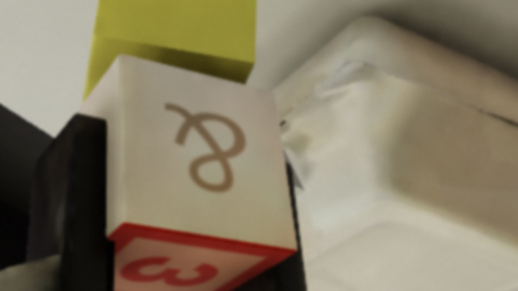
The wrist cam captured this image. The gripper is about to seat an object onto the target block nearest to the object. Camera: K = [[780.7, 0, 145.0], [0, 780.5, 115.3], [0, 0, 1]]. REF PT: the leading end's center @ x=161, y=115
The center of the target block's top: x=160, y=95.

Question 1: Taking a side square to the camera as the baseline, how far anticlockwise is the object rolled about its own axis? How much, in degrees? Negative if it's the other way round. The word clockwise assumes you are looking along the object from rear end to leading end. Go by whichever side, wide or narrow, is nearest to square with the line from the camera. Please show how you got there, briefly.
Across its leading end, its midline runs from x=84, y=98 to x=232, y=130
Square to the camera, that would run from x=79, y=119 to x=244, y=110
So it's rolled about 28° clockwise
So: -28

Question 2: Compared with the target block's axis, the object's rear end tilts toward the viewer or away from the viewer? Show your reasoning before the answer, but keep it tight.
If it were straight, the object would be seen about 56° from end-on
It's seen about 58° from end-on
Its rear end leans 58 - 56 = 2° away from the viewer, so its leading end points toward the viewer
So: away

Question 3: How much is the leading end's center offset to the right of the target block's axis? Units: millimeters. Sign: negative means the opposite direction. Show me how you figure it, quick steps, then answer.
Leading end at x=161, y=115, target block at x=160, y=95
Gap along the axis ≈ 4.4 mm
Pushed straight on, it lands at x=163, y=95
Its miss has a component of 2.9 px to the right
Scale that way ≈ 5.38 px/mm
Offset = 2.9 / 5.38 = 0.5 mm
So: +0.5

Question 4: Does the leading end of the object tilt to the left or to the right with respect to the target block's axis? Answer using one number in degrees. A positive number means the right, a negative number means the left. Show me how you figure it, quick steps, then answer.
Leading end at x=161, y=115
30 mm back along its center line: x=169, y=272
If it were straight, that would be at x=145, y=268
The difference has a component of 24.4 px to the right
At about 6.18 px/mm, that's 24.4 / 6.18 = 3.9 mm
Its rear end leans asin(3.9 / 30) = 7° that way, so its leading end points to the left
So: -7

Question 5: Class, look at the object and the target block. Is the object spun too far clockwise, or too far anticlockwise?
clockwise
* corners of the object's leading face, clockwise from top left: x=119, y=50, x=276, y=90, x=194, y=165, x=55, y=137
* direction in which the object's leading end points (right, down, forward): [-0.03, -0.85, 0.52]
